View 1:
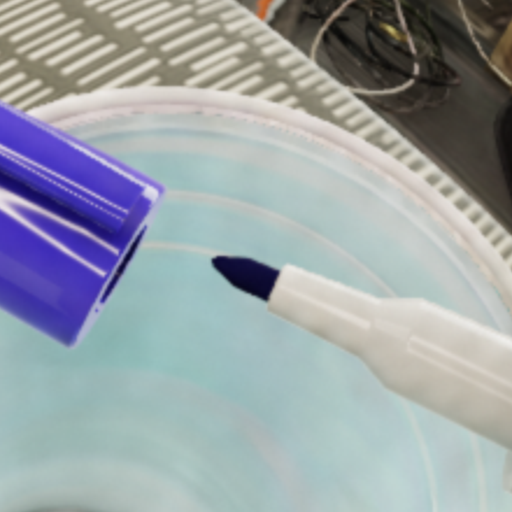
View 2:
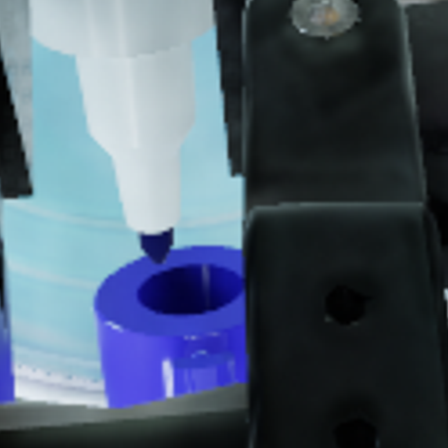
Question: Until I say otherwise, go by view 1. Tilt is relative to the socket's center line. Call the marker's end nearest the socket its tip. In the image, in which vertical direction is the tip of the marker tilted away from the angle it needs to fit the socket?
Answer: Down
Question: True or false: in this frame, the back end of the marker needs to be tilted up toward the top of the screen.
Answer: False
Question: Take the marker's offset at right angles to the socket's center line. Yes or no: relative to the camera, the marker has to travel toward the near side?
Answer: No
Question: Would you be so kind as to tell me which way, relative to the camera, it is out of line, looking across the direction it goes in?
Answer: Toward the camera
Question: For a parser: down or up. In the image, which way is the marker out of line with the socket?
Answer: up
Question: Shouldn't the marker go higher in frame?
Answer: No
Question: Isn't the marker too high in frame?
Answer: Yes
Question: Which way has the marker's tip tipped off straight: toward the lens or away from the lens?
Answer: Away from the lens, by 8°.
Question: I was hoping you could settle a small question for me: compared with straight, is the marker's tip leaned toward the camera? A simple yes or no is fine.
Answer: No
